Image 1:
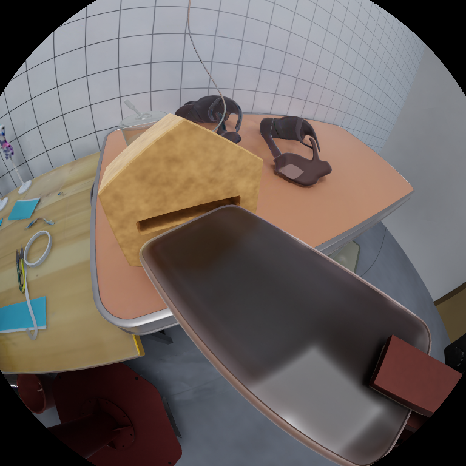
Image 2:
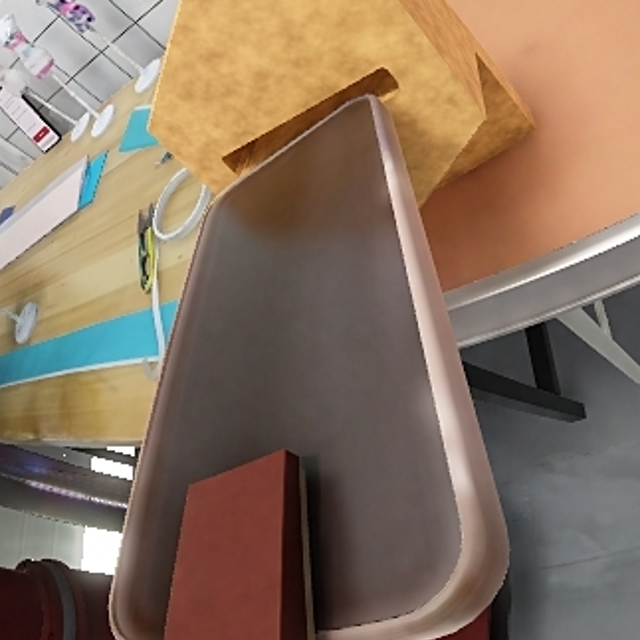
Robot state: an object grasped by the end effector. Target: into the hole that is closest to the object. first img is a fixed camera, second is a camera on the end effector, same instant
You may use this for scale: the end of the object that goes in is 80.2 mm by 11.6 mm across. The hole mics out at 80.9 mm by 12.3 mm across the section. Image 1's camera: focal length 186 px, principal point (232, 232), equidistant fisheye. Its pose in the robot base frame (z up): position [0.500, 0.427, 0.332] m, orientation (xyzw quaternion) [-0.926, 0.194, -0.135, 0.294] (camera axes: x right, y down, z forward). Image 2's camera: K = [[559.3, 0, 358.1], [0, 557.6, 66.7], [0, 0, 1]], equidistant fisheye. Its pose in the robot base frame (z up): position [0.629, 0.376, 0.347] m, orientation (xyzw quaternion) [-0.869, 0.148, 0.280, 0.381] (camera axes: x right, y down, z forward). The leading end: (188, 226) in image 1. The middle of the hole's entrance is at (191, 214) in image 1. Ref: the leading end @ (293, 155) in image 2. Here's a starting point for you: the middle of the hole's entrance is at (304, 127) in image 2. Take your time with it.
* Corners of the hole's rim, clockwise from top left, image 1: (135, 222), (240, 195), (239, 208), (139, 235)
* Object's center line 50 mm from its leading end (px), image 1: (237, 268)
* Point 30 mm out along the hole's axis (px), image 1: (206, 240)
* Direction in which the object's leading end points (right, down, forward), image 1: [-0.66, -0.46, 0.59]
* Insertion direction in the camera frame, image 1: [-0.46, -0.61, 0.65]
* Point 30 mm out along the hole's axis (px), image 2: (290, 183)
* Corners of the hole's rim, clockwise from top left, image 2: (219, 158), (384, 65), (404, 90), (240, 177)
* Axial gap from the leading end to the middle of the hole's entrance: 9.5 mm
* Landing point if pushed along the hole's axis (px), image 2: (297, 138)
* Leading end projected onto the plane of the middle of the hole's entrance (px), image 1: (184, 219)
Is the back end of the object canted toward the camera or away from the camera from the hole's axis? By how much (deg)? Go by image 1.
Toward, 0.8 degrees
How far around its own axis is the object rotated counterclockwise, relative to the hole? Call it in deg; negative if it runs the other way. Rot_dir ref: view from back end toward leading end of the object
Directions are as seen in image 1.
0.8
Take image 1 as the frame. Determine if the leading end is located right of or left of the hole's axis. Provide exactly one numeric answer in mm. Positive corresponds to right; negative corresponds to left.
-6.1
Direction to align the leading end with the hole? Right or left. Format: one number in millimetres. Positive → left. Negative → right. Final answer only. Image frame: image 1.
-6.1
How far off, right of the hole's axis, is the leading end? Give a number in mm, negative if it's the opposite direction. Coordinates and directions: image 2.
-1.3
